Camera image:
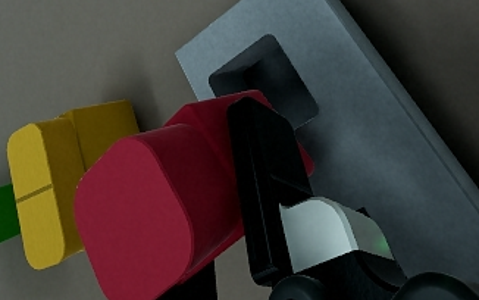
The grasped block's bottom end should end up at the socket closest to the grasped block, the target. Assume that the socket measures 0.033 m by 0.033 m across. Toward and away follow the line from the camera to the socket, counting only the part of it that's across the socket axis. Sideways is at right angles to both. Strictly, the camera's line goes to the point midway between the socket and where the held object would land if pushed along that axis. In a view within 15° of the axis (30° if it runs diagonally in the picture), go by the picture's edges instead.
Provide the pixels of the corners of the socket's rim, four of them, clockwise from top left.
(205, 78), (271, 30), (322, 112), (247, 157)
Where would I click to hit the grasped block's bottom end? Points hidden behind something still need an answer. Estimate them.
(252, 153)
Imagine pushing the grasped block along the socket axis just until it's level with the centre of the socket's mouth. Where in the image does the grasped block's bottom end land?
(265, 145)
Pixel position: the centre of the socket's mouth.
(259, 94)
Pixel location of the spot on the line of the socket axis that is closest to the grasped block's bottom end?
(246, 97)
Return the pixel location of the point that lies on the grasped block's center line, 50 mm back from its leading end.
(145, 212)
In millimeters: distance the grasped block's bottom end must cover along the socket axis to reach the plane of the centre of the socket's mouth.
10.7 mm
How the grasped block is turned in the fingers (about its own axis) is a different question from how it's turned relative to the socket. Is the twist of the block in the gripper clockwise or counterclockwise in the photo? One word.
counterclockwise
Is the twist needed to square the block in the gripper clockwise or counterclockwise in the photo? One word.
clockwise
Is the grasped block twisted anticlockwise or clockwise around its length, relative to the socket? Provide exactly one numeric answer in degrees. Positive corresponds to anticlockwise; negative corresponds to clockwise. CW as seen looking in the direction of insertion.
+8
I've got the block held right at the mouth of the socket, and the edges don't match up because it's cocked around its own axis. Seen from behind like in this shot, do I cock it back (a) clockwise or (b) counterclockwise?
a
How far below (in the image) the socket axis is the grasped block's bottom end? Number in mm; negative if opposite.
+16.9
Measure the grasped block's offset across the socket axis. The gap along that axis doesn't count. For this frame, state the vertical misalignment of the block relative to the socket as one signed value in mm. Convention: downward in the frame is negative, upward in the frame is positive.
-16.9 mm
